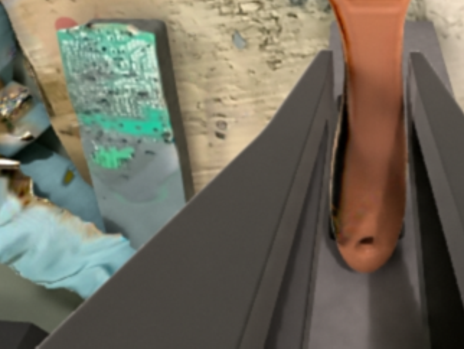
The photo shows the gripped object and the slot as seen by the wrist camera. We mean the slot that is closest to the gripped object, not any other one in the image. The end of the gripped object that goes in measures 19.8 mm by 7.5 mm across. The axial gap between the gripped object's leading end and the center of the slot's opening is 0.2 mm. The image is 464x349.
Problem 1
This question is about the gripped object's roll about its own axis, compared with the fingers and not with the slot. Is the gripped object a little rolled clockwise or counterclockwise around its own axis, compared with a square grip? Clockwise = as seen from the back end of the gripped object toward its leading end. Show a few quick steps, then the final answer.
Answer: Across its leading end, its midline runs from [354, 263] to [379, 260]
Square in the fingers, that would run from [354, 262] to [379, 262]
So it's rolled about 7° counterclockwise
=> Counterclockwise
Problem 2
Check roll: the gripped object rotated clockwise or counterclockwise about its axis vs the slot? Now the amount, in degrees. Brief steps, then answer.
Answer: Across its leading end, its midline runs from [354, 263] to [379, 260]
Matched to the slot, that would run from [354, 262] to [379, 262]
So it's rolled about 5° counterclockwise
=> 5° counterclockwise
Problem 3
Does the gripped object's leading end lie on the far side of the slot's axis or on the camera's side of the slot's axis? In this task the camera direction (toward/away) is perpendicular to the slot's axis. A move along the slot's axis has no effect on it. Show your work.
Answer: Leading end at [366, 262], slot at [366, 222]
Gap along the axis ≈ 0.2 mm
Pushed straight in, it lands at [366, 262]
Its miss has a component of 40.1 px towards the camera
Scale that way ≈ 3.39 px/mm
Offset = 40.1 / 3.39 = 11.8 mm
=> Camera's side
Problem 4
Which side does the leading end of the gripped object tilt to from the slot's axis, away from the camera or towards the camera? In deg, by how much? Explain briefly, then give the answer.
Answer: If it were straight, the gripped object would be seen about 33° from end-on
It's seen about 34° from end-on
Its back end leans 34 - 33 = 1° away from the camera, so its leading end points towards the camera
=> 1° towards
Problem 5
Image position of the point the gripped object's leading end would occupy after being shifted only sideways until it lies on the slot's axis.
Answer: [366, 222]
